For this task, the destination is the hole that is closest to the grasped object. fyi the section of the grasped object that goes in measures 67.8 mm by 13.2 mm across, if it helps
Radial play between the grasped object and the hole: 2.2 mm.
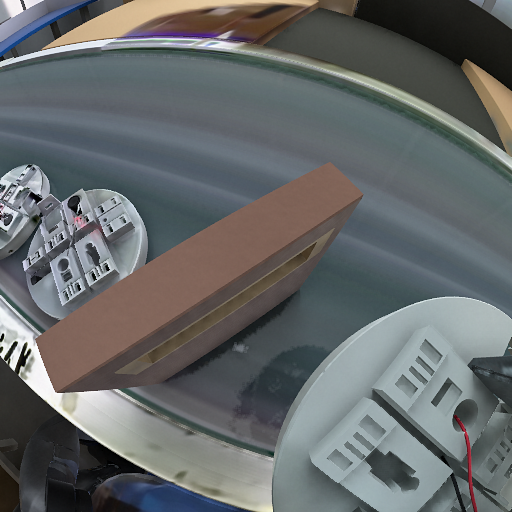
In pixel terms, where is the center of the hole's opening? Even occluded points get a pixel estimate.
(233, 305)
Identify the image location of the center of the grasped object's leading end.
(327, 359)
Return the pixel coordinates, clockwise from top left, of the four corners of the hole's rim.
(135, 361), (318, 240), (306, 260), (152, 363)
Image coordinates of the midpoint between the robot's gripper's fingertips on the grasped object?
(378, 470)
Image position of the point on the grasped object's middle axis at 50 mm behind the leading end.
(432, 453)
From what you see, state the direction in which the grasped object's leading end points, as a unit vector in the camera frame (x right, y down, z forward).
[-0.69, -0.64, 0.34]
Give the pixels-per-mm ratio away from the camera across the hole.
0.6
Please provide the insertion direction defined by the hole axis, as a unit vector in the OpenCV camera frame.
[-0.59, -0.75, 0.30]
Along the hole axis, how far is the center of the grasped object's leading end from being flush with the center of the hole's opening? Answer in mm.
32 mm
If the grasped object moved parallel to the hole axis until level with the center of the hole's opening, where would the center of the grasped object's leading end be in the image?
(261, 275)
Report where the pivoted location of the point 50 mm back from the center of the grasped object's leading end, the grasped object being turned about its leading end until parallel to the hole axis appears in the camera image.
(412, 466)
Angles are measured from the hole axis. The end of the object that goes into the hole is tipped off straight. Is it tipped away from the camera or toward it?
away
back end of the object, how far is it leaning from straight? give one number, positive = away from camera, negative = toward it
-4°
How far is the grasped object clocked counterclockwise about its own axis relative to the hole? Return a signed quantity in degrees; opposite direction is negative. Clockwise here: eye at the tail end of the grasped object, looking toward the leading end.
8
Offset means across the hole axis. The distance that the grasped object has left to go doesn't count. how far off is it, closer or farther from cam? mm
closer, 10 mm
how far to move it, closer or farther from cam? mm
farther, 10 mm
